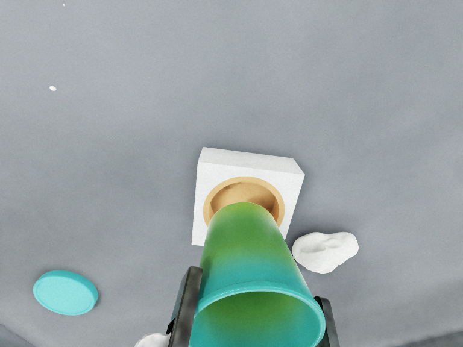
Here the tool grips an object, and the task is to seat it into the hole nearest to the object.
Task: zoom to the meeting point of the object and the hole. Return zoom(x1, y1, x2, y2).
zoom(140, 87, 400, 347)
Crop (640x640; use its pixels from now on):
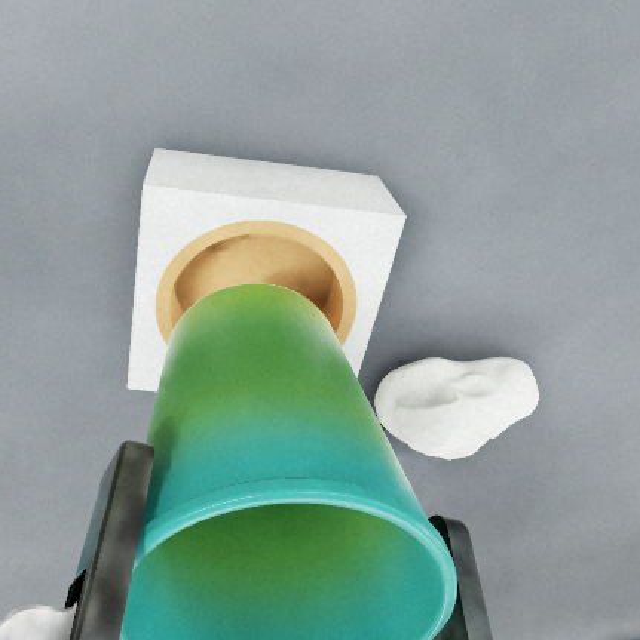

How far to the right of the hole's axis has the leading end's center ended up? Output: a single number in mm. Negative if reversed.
-2.8

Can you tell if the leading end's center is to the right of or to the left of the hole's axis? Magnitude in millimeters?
left, 2.8 mm

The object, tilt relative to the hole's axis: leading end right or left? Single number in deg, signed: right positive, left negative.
-1

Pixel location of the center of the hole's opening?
(256,310)

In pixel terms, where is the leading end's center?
(251,350)

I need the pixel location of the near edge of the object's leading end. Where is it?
(244,281)

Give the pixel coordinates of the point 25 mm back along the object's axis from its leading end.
(257,409)

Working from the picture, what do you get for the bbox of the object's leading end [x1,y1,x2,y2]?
[169, 280, 332, 411]

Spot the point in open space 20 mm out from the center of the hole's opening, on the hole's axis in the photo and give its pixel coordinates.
(259,348)

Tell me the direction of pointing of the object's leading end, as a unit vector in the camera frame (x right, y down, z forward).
[-0.03, -0.43, 0.90]

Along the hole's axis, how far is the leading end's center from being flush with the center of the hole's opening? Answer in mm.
18.9 mm

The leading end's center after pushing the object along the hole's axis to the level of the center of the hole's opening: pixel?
(248,314)

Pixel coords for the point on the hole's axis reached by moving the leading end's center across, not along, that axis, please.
(259,345)
